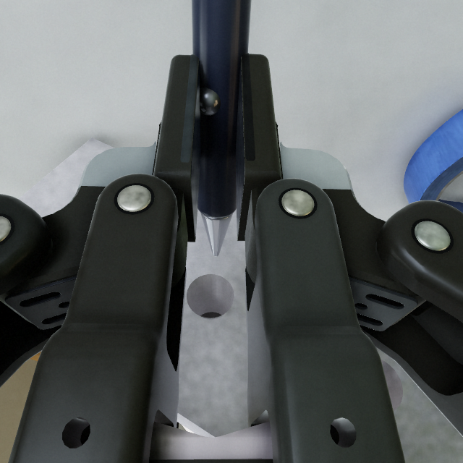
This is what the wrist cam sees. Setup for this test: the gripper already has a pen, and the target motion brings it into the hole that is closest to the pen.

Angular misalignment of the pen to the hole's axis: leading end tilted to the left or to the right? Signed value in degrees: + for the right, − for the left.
-1.3
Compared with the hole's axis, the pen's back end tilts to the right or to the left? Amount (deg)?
right, 1.3 degrees
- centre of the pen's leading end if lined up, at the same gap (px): (209, 265)
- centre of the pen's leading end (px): (215, 255)
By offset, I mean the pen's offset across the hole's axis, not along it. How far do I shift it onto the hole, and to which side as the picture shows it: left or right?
2.2 mm to the left
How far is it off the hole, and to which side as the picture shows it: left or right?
2.2 mm to the right
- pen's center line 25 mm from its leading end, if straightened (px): (215, 209)
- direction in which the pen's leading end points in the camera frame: [-0.04, 0.77, 0.63]
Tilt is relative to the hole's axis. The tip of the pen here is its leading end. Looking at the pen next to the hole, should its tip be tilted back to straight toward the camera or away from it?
Its tip should be tilted back away from the camera.
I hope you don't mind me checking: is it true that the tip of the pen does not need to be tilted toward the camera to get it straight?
Yes
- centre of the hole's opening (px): (210, 295)
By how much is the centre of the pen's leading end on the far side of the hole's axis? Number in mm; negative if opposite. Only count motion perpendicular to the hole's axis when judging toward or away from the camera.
4.1
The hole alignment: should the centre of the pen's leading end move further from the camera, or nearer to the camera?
nearer
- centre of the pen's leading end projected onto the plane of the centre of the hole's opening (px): (215, 285)
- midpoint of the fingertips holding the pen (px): (219, 93)
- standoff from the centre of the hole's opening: 23.0 mm
